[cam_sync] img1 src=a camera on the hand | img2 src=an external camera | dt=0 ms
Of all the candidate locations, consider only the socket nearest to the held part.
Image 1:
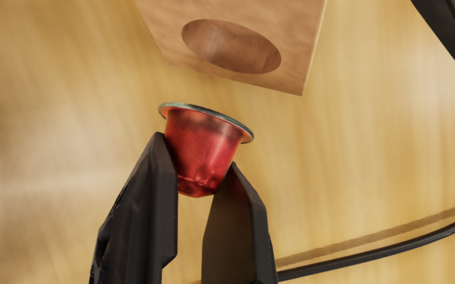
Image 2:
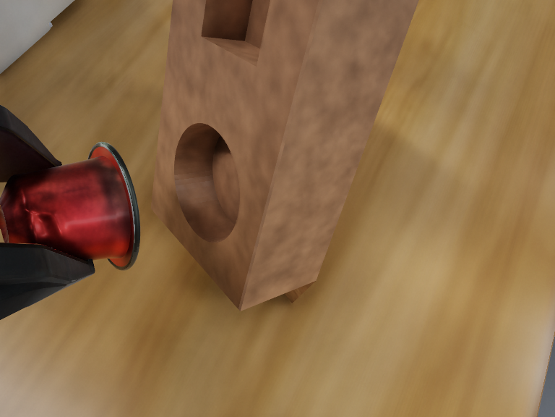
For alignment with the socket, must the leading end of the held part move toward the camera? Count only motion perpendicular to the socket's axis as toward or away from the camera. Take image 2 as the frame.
yes
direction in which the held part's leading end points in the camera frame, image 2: [0.75, -0.17, 0.64]
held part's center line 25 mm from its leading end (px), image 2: [14, 223]
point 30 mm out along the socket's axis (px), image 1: [207, 122]
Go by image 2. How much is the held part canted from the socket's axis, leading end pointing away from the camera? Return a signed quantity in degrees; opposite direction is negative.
-0.5
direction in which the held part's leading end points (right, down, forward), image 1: [0.29, -0.93, 0.22]
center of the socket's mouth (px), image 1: [230, 49]
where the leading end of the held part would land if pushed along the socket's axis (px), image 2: [199, 192]
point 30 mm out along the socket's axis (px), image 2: [111, 198]
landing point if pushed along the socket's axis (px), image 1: [228, 53]
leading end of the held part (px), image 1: [206, 122]
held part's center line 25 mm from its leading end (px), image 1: [185, 186]
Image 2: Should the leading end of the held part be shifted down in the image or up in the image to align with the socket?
up
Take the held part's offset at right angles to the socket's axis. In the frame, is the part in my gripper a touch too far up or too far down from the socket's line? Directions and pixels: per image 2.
down
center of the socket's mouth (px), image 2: [203, 184]
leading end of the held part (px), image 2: [113, 206]
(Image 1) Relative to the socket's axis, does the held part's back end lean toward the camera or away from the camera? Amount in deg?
away, 0.3°
